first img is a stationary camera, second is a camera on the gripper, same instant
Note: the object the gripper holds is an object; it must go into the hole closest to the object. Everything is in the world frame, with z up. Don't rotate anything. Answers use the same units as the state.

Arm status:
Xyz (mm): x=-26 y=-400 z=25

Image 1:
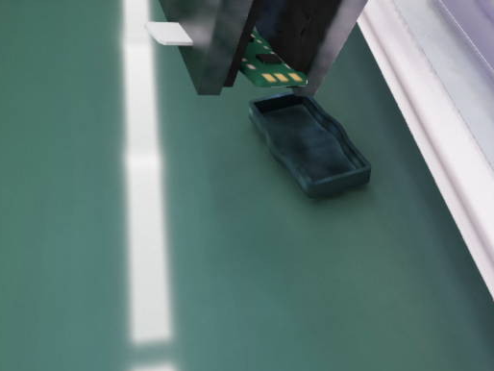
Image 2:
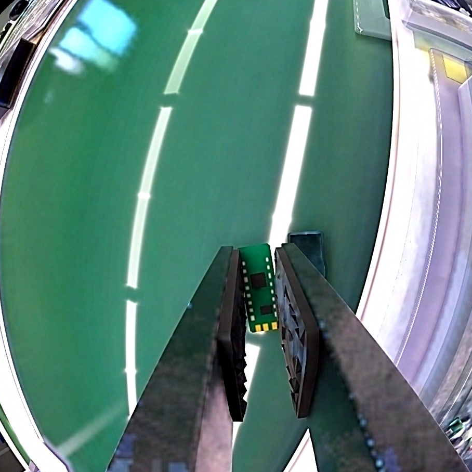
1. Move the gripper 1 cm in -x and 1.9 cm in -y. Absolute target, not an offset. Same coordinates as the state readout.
x=-36 y=-419 z=25
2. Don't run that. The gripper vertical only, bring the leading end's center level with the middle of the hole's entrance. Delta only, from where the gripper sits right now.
x=0 y=0 z=-24
